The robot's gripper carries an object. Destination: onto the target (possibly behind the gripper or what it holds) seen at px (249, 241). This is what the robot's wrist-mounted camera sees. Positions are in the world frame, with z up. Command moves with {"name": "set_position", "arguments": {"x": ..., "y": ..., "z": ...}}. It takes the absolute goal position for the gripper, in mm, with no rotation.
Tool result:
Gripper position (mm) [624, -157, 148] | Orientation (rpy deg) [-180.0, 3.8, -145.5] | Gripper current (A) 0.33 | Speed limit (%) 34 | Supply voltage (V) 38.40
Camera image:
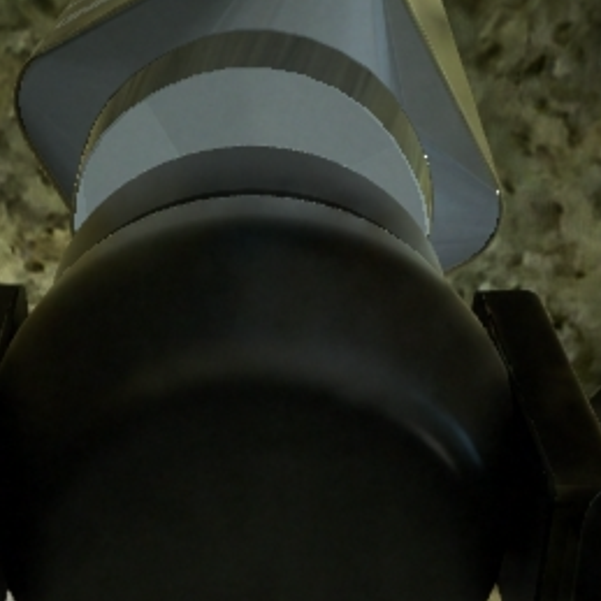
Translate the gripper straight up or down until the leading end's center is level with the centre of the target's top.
{"name": "set_position", "arguments": {"x": 624, "y": -157, "z": 146}}
